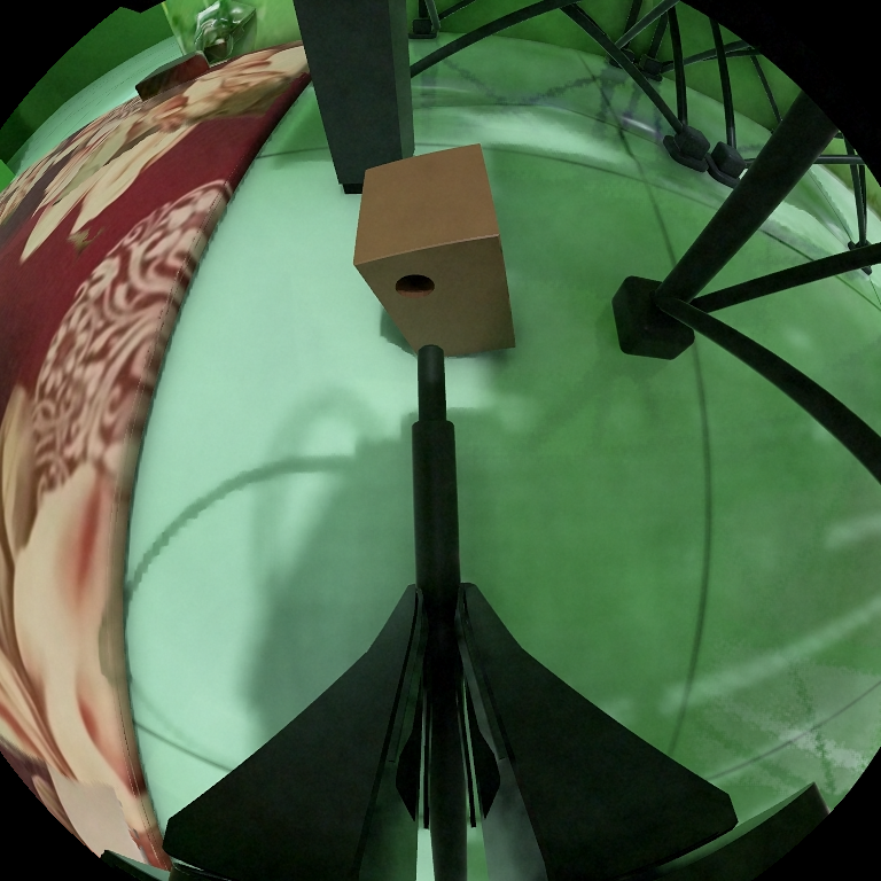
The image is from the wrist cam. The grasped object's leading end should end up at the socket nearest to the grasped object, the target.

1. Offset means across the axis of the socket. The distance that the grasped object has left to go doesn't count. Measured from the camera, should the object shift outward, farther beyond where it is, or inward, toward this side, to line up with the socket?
Outward
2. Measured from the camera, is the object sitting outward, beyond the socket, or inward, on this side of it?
Inward
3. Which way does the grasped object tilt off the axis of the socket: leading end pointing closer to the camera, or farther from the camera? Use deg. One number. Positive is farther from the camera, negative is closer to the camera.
-1
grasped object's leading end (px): [430, 349]
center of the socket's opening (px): [414, 286]
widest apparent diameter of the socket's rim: 40 px
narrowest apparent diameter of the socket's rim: 23 px
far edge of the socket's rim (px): [415, 298]
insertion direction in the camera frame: [-0.04, -0.97, 0.24]
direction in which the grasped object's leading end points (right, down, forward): [-0.04, -0.97, 0.22]
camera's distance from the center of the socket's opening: 12.4 cm
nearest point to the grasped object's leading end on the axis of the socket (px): [415, 353]
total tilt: 1°
